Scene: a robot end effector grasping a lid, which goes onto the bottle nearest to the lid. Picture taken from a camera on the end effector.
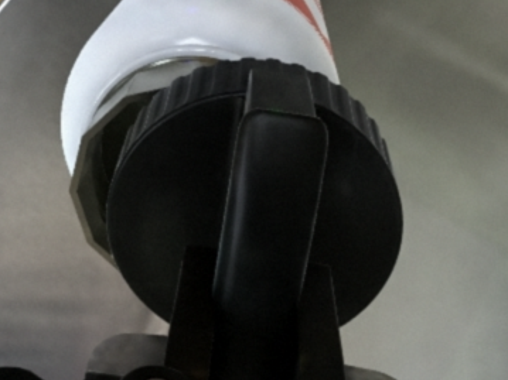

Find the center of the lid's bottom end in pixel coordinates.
(254, 187)
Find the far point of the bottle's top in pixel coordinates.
(174, 295)
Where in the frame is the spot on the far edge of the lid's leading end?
(235, 300)
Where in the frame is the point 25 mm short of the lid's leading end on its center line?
(252, 238)
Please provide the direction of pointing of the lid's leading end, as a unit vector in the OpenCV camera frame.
[0.06, -0.43, 0.90]
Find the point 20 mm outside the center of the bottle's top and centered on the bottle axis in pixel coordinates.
(178, 233)
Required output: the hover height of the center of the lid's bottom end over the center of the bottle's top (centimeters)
0.46
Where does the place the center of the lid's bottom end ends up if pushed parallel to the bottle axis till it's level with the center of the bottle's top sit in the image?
(254, 180)
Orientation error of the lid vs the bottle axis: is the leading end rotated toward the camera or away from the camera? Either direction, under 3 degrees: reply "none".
none
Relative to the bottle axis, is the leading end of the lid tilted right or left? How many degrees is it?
1 degree left
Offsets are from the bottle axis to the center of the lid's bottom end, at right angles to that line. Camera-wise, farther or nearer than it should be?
Nearer
